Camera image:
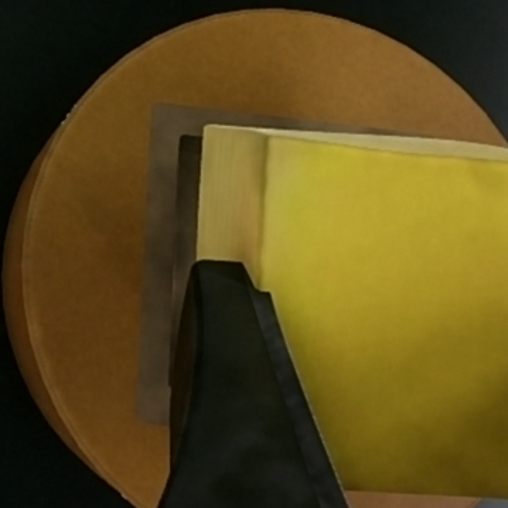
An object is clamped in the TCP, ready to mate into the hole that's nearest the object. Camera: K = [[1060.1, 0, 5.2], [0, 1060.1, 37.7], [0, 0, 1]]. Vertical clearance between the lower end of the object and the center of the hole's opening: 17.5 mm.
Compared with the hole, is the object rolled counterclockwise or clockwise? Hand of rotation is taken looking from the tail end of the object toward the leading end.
counterclockwise
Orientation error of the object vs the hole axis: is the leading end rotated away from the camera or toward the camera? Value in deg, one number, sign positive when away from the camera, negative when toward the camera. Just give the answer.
7.2
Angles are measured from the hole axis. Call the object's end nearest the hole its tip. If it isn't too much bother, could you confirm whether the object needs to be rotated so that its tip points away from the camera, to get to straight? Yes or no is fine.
No
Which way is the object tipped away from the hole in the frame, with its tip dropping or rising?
rising
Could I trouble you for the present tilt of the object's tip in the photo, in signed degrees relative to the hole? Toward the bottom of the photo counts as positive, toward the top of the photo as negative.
-12.4°
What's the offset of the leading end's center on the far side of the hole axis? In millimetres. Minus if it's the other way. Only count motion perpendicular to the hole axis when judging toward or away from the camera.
-2
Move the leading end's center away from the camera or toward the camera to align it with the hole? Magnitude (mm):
away, 2 mm
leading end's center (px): [324, 262]
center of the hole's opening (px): [295, 270]
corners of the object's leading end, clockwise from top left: [202, 124], [460, 138], [448, 402], [188, 386]
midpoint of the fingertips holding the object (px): [384, 346]
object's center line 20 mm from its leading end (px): [375, 295]
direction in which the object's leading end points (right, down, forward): [0.01, 0.03, 1.00]
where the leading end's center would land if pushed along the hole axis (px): [280, 268]
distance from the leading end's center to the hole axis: 2 mm
